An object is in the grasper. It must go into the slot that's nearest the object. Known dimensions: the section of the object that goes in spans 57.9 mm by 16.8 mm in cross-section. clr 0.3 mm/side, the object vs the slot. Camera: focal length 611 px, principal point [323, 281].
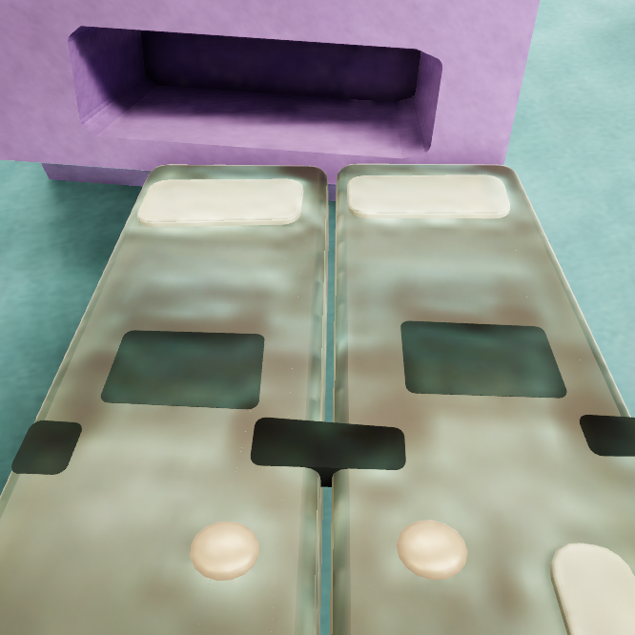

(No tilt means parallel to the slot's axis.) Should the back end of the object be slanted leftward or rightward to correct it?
It should be slanted leftward.

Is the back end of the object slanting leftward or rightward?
It slants rightward.

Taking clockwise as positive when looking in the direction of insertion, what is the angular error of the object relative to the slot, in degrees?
-4°

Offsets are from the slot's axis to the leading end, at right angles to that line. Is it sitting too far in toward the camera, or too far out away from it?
Too far out away from it

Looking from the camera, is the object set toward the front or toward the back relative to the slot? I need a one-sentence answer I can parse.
It is set toward the back.

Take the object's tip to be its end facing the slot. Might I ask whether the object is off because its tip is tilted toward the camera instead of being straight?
Yes

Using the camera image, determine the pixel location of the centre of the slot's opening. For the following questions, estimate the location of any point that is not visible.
[254, 95]

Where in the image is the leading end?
[331, 200]

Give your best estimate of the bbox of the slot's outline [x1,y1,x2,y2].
[65, 24, 445, 160]

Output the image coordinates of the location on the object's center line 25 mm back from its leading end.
[329, 299]

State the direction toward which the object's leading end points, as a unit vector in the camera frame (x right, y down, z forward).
[0.02, -0.64, 0.77]

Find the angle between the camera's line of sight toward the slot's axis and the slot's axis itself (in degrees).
17

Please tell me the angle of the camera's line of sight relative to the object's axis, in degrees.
32

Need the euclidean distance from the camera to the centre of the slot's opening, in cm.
10.3 cm

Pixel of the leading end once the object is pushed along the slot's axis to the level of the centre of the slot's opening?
[332, 188]
